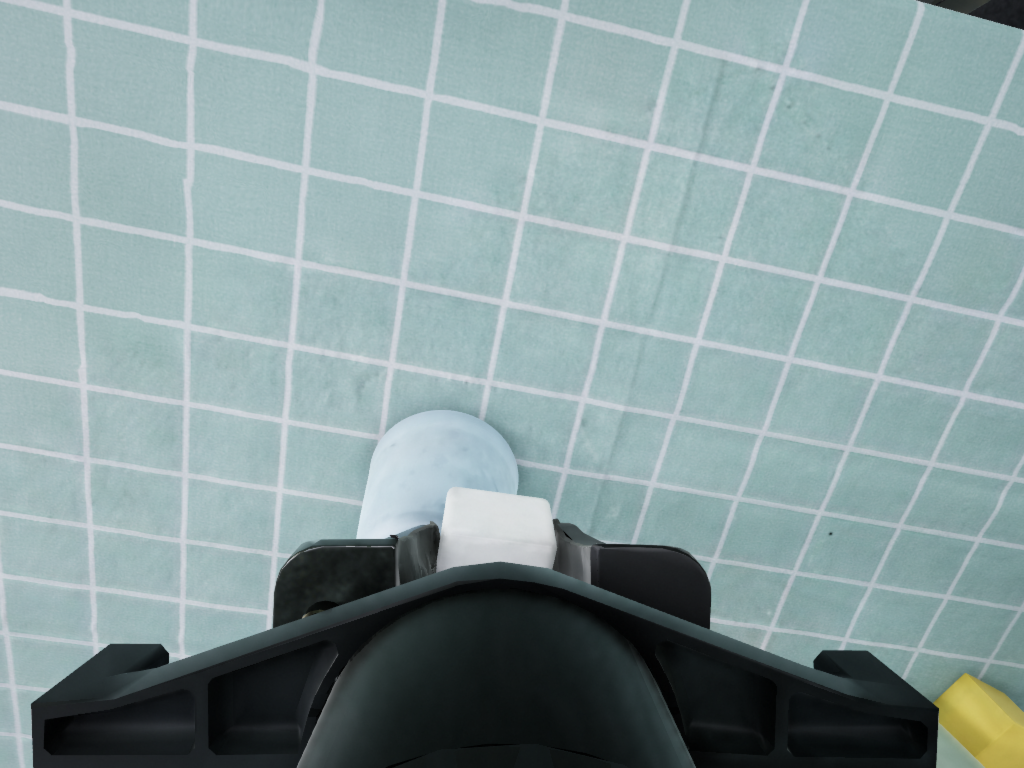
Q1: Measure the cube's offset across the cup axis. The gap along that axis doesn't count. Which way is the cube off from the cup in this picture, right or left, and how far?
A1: Right, 21 mm
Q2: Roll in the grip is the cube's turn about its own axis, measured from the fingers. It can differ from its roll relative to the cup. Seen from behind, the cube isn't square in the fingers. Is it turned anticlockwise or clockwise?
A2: clockwise
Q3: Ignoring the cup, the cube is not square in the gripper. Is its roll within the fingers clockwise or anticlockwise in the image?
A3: Clockwise
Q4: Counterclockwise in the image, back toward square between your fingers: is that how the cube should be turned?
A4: Yes
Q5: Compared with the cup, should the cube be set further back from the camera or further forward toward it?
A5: Further back
